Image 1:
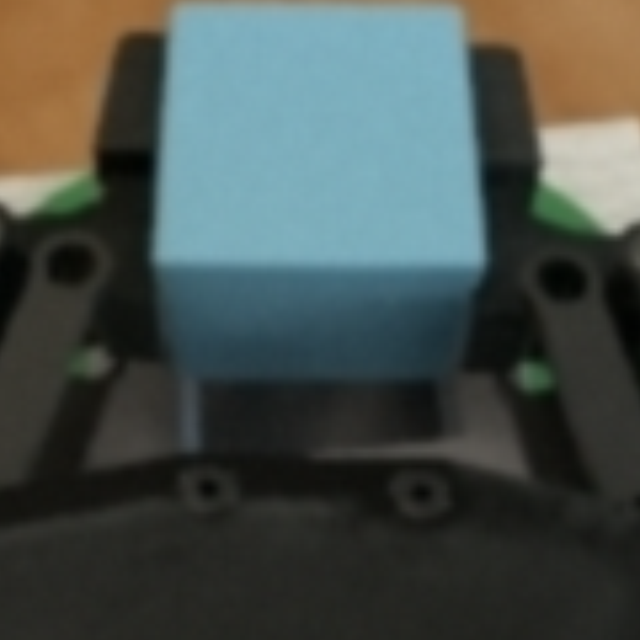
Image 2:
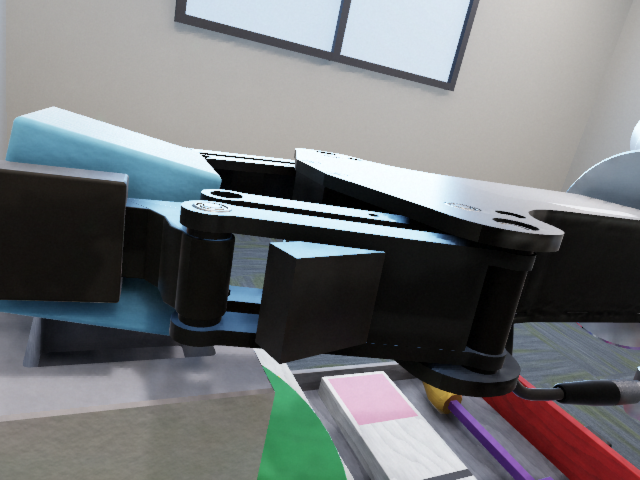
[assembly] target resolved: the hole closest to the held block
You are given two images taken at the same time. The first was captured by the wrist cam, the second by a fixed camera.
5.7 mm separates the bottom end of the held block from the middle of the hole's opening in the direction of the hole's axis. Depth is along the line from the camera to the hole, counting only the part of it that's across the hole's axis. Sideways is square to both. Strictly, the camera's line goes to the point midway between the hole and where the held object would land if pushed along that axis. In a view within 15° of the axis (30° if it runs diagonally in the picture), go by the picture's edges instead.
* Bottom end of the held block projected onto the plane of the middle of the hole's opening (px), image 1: (312, 289)

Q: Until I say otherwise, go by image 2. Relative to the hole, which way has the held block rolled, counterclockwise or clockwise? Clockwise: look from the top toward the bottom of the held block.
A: Clockwise

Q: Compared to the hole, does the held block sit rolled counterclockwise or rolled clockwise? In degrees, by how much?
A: Clockwise, 4.3 degrees
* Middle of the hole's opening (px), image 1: (313, 334)
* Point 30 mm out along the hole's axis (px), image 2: (136, 169)
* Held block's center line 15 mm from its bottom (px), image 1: (314, 199)
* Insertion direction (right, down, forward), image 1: [0.05, 0.71, 0.70]
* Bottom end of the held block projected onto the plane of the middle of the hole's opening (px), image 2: (88, 315)

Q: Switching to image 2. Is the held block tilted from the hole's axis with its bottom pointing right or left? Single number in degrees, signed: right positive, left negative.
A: -9.7
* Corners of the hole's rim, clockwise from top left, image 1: (179, 240), (426, 218), (464, 437), (183, 463)
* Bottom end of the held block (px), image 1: (311, 262)
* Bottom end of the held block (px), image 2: (89, 289)
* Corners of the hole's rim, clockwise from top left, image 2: (42, 281), (189, 282), (217, 355), (21, 368)
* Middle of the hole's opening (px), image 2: (123, 315)

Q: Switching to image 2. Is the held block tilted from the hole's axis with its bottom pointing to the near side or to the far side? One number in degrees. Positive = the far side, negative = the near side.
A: -3.4

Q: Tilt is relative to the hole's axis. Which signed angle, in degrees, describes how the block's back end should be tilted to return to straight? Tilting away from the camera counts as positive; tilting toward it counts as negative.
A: -3.4°
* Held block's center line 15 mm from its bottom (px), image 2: (109, 215)

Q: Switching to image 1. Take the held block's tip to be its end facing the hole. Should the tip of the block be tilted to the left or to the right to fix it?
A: The tip should be tilted to the right.

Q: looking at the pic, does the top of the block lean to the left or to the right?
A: right
